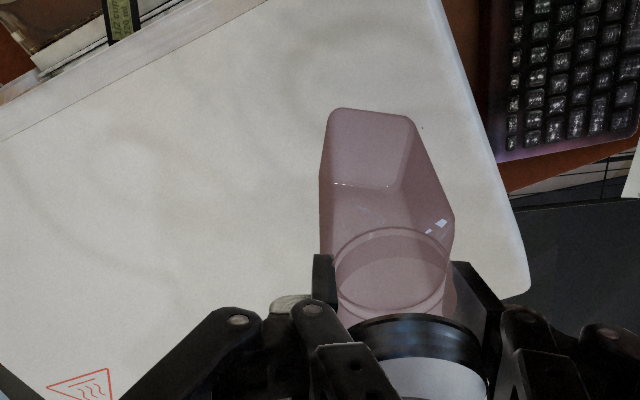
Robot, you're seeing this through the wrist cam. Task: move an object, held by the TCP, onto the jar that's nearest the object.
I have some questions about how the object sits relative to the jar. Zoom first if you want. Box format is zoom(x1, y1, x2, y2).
zoom(280, 130, 550, 400)
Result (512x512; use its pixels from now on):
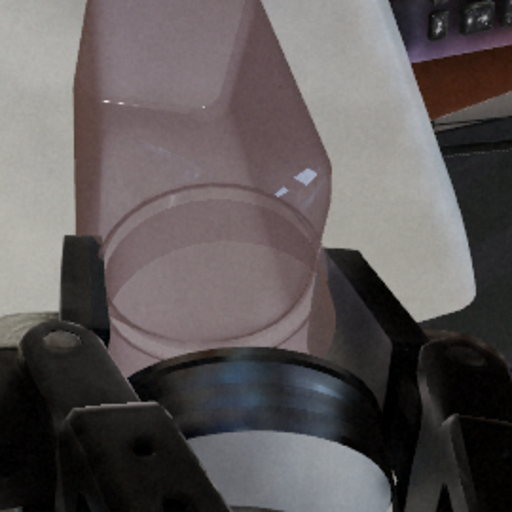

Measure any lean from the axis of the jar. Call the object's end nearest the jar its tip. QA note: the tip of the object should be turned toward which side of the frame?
Left

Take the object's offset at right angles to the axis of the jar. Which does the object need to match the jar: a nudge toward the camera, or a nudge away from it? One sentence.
It needs a nudge toward the camera.

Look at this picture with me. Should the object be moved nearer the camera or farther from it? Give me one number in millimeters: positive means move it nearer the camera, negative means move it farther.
+7.8 mm

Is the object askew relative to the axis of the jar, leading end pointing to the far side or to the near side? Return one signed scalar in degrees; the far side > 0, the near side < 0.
-9.5

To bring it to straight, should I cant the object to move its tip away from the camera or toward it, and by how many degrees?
Tip away from the camera, 9.5°

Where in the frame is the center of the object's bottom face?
x=233, y=430

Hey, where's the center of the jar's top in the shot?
x=220, y=331

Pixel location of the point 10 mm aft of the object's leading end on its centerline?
x=240, y=492

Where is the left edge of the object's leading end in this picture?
x=92, y=440

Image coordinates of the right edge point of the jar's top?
x=338, y=318

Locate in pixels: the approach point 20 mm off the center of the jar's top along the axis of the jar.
x=234, y=432

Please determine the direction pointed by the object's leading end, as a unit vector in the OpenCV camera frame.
[0.03, -0.67, 0.74]

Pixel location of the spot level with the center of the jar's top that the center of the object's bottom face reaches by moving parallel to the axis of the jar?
x=224, y=365
